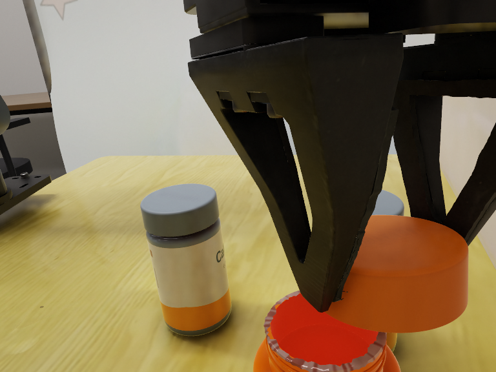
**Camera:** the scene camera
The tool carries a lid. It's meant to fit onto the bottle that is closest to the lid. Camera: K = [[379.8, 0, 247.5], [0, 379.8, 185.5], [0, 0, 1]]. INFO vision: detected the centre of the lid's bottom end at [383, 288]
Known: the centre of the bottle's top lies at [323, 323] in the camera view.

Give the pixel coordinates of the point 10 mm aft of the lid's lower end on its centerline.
[383, 261]
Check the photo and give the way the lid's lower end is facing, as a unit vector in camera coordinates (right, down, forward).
[0.11, 0.97, 0.24]
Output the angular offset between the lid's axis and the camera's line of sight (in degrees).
60.6
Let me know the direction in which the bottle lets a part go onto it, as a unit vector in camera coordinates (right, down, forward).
[0.09, 0.93, 0.36]
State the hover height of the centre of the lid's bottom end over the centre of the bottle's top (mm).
8
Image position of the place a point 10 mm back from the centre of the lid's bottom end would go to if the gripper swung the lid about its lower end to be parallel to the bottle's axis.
[384, 263]
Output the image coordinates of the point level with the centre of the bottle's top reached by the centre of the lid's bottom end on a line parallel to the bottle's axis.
[383, 306]
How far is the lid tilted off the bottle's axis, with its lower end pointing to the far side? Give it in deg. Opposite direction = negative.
-6.8
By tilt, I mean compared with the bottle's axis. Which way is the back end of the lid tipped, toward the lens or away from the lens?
Away from the lens
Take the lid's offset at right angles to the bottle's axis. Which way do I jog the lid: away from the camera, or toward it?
toward
